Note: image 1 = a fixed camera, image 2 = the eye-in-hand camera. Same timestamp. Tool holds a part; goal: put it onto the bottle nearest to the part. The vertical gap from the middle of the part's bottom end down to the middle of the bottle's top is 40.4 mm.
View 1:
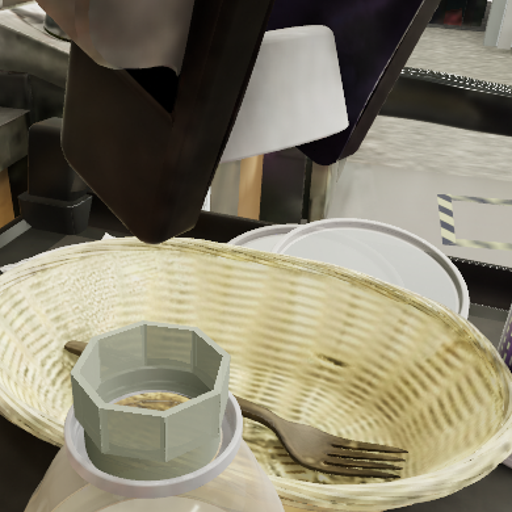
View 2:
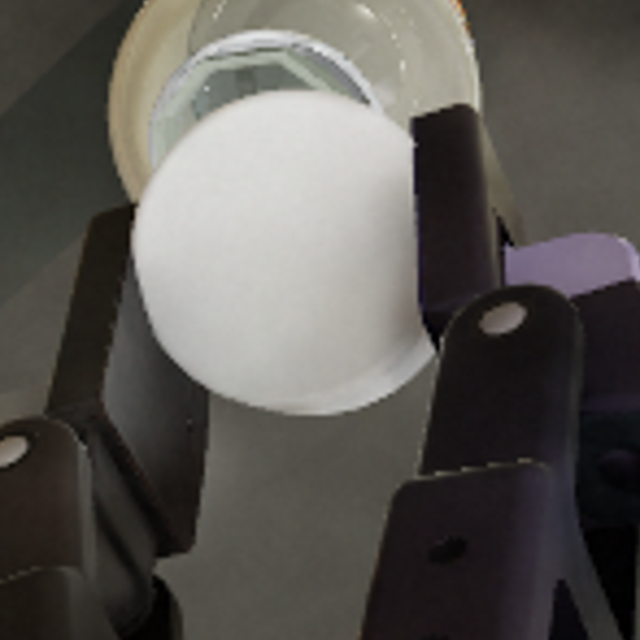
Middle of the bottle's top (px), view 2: [254, 154]
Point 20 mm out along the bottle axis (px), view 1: [149, 266]
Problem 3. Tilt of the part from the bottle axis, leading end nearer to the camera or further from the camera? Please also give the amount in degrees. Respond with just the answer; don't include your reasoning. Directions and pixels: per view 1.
Nearer, 15°
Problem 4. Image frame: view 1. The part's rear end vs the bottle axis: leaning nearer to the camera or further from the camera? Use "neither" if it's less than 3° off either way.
Further
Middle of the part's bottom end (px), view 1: [234, 149]
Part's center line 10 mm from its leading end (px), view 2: [293, 249]
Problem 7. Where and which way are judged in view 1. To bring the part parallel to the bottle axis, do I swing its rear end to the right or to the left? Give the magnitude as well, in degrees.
Right, 13°
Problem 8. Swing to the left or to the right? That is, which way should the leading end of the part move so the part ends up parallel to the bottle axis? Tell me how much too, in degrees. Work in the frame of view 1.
Left, 13°
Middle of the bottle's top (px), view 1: [152, 363]
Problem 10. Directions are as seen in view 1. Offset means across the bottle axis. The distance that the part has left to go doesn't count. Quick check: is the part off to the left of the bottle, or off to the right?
It's off to the right.
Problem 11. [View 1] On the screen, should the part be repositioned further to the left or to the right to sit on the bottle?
It should be repositioned further to the left.
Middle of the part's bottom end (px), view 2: [312, 262]
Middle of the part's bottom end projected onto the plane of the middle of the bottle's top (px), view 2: [340, 200]
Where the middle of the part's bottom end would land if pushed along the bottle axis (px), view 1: [224, 365]
